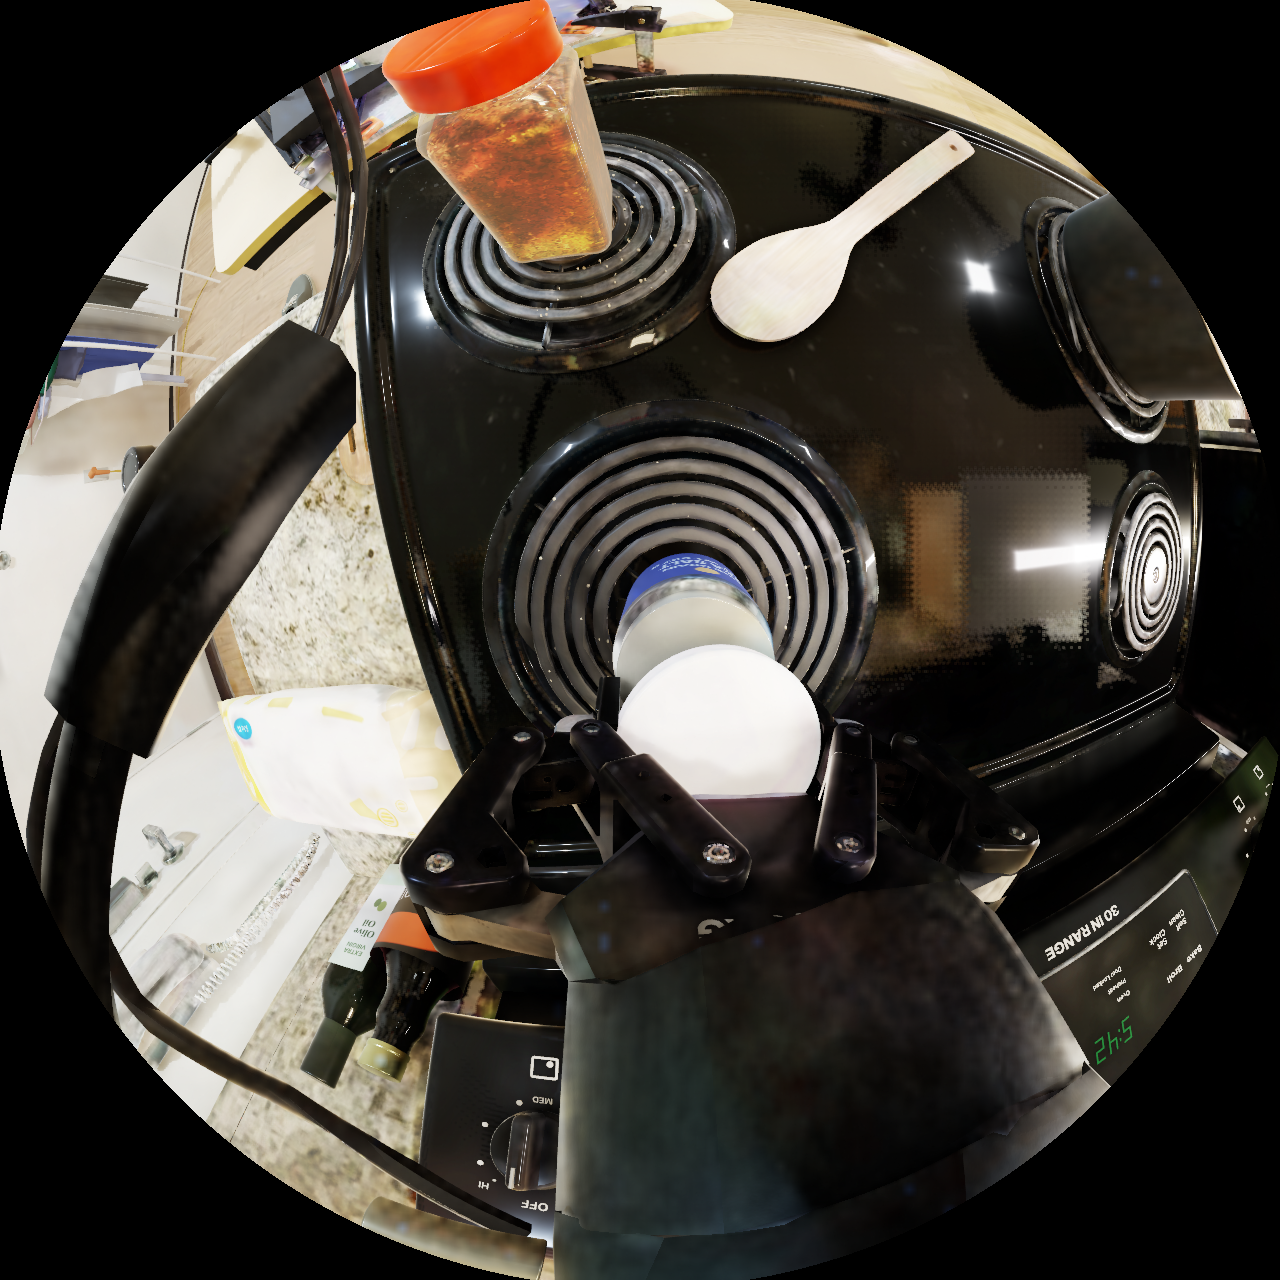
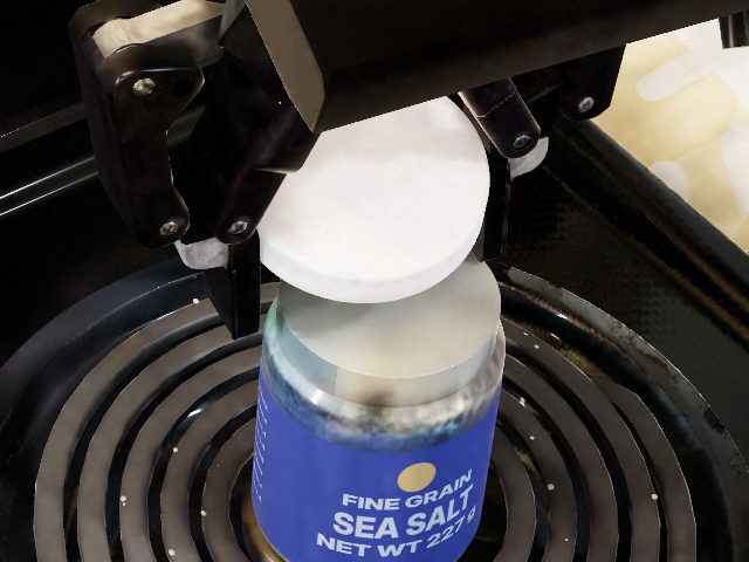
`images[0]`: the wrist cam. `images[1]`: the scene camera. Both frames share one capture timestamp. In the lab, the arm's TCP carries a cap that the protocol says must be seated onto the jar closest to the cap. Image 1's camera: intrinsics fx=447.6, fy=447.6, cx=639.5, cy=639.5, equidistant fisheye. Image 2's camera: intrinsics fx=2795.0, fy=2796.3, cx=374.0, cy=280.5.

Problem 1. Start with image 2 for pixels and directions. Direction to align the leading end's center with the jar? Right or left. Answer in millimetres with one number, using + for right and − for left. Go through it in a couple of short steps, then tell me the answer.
Leading end at [357, 193], jar at [389, 294]
Gap along the axis ≈ 25.8 mm
Pushed straight on, it lands at [349, 265]
Its miss has a component of 43.3 px left
Scale that way ≈ 3.84 px/mm
Offset = 43.3 / 3.84 = 11.3 mm
Answer: 11.3

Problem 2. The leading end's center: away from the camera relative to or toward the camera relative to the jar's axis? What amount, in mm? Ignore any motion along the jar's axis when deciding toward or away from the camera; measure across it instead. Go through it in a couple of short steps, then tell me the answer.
Image 2: leading end at [357, 193], jar at [389, 294]
Image 1: leading end at [715, 745], jar at [696, 675]
Let g be the gap along the axis, d the offset away from image 2's camera, and s the offset to the right in image 2
s ≈ -11.3 mm
In image 2 it looks 24.6 mm out along the axis: 0.71 g + 0.7 d + 0.01 s = 24.6
In image 1 it looks 1.6 mm across the axis (right is positive): -0.71 d - 0.7 s = 1.6
Solving: g = 26.0 mm, d = 8.9 mm
Answer: Away, 8.9 mm

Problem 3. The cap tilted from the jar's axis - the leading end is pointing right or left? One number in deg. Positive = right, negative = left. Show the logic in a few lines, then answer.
Leading end at [357, 193]
10 mm back along its center line: [361, 171]
If it were straight, that would be at [360, 164]
The difference has a component of 2.1 px right
At about 3.96 px/mm, that's 2.1 / 3.96 = 0.5 mm
Its rear end leans asin(0.5 / 10) = 3° that way, so its leading end points left
Answer: -3

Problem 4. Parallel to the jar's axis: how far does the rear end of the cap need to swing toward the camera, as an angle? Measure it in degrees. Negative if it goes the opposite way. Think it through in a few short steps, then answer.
Leading end at [357, 193]
10 mm back along its center line: [361, 171]
If it were straight, that would be at [360, 164]
The difference has a component of 6.2 px toward the camera
At about 2.65 px/mm, that's 6.2 / 2.65 = 2.3 mm
Its rear end leans asin(2.3 / 10) = 13° that way, so its leading end points away from the camera
Answer: -13

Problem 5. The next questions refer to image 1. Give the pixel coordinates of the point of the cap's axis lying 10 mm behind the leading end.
[721, 755]

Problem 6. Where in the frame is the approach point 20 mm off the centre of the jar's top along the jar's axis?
[701, 700]

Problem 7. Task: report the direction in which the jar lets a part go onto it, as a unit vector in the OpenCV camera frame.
[0.04, -0.32, 0.95]

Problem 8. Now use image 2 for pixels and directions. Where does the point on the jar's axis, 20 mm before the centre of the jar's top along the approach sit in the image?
[396, 238]

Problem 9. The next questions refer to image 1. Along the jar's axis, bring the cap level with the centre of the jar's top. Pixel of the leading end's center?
[707, 709]

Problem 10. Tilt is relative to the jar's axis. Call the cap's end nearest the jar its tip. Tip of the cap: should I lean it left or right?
Right.

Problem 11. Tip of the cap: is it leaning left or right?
Left.
